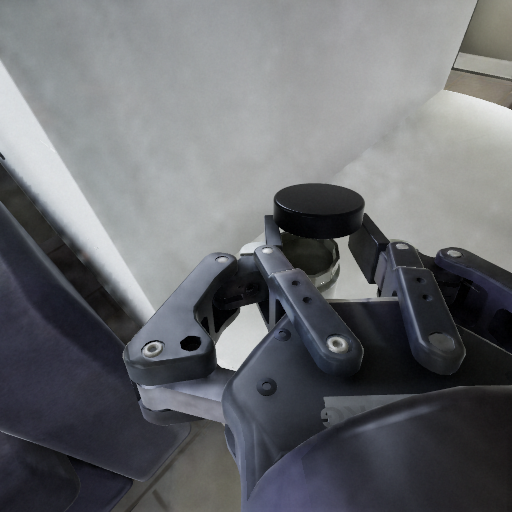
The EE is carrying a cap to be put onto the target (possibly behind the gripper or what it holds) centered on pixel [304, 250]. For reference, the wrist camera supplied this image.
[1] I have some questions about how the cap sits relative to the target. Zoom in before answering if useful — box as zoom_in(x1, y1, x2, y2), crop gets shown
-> zoom_in(230, 170, 370, 310)
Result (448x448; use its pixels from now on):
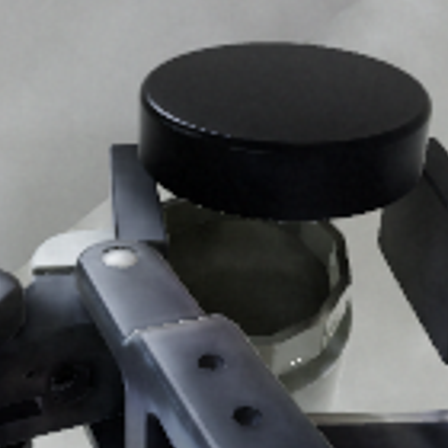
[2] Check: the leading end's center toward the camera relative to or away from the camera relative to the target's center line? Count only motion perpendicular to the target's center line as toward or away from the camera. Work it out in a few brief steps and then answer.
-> Leading end at (277, 156), target at (239, 258)
Gap along the axis ≈ 21.3 mm
Pushed straight on, it lands at (267, 243)
Its miss has a component of 17.4 px away from the camera
Scale that way ≈ 4.17 px/mm
Offset = 17.4 / 4.17 = 4.2 mm
=> Away
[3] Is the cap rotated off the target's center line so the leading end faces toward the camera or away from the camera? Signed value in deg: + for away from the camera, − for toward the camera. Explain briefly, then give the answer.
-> If it were straight, the cap would be seen about 47° from end-on
It's seen about 65° from end-on
Its rear end leans 65 - 47 = 18° away from the camera, so its leading end points toward the camera
=> -18
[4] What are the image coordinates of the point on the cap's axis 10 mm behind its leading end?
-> (282, 98)
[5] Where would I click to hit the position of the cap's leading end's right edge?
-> (422, 165)
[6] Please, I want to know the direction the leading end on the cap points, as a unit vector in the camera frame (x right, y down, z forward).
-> [0.02, 0.85, 0.53]
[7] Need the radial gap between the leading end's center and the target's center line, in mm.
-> 6.2 mm
